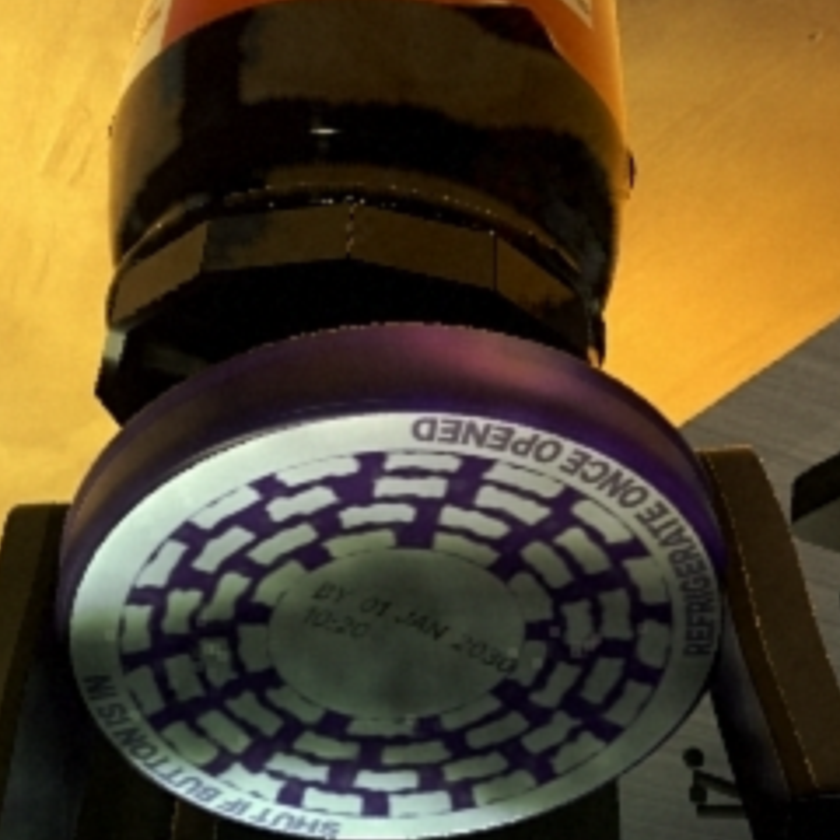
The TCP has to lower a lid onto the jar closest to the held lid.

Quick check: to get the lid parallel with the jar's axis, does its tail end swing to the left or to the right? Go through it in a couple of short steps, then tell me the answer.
Leading end at [392, 577]
10 mm back along its center line: [397, 662]
If it were straight, that would be at [387, 677]
The difference has a component of 8.6 px to the right
At about 10.4 px/mm, that's 8.6 / 10.4 = 0.8 mm
Its tail end leans asin(0.8 / 10) = 5° that way, so its leading end points to the left
So: left
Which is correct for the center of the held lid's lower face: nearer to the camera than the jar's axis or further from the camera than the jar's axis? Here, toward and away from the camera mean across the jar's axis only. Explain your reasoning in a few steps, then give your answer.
Leading end at [392, 577], jar at [348, 411]
Gap along the axis ≈ 22.2 mm
Pushed straight on, it lands at [402, 387]
Its miss has a component of 27.8 px nearer to the camera
Scale that way ≈ 4.37 px/mm
Offset = 27.8 / 4.37 = 6.4 mm
So: nearer
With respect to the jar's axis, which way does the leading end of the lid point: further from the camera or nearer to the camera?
further
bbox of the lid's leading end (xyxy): [62, 319, 719, 772]
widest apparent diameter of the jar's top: 506 px
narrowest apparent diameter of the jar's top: 258 px
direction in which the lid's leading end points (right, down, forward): [-0.03, -0.51, 0.86]
